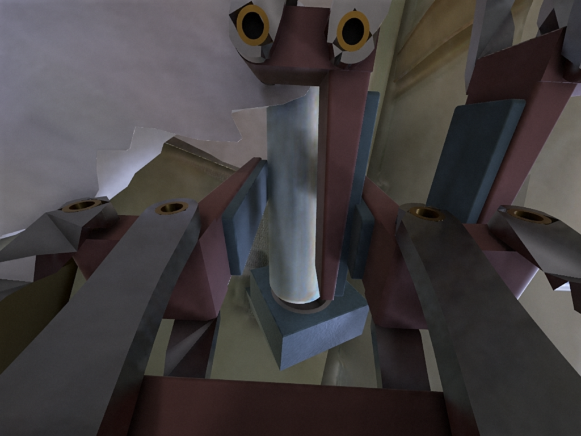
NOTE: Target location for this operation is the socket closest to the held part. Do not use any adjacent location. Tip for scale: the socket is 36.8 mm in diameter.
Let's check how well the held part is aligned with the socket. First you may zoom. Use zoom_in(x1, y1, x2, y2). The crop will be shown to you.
zoom_in(120, 70, 460, 410)
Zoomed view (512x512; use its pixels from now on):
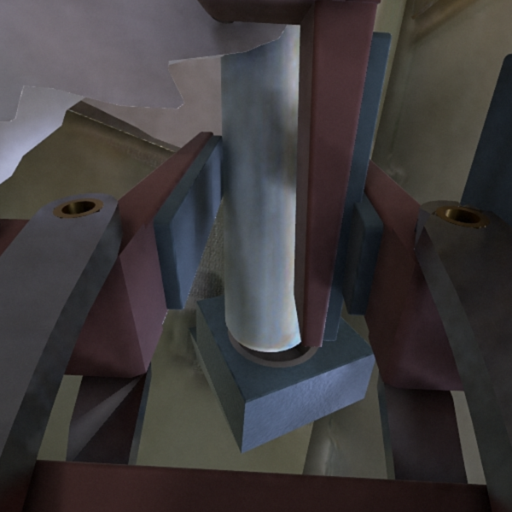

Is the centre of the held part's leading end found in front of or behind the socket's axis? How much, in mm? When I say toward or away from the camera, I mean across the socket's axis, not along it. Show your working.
Leading end at [268, 322], socket at [273, 330]
Gap along the axis ≈ 12.4 mm
Pushed straight in, it lands at [266, 345]
Its miss has a component of 15.8 px toward the viewer
Scale that way ≈ 1.6 px/mm
Offset = 15.8 / 1.6 = 9.9 mm
Answer: In front, 9.9 mm

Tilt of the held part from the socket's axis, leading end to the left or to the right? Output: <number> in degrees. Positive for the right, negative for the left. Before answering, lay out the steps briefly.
Leading end at [268, 322]
50 mm back along its center line: [269, 211]
If it were straight, that would be at [280, 212]
The difference has a component of 10.7 px to the left
At about 2.77 px/mm, that's 10.7 / 2.77 = 3.9 mm
Its back end leans asin(3.9 / 50) = 4° that way, so its leading end points to the right
Answer: 4
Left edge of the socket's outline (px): [234, 324]
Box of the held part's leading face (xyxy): [227, 298, 310, 353]
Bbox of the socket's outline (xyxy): [234, 304, 313, 361]
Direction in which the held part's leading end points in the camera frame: [0.01, 0.92, 0.39]
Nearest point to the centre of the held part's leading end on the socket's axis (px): [276, 308]
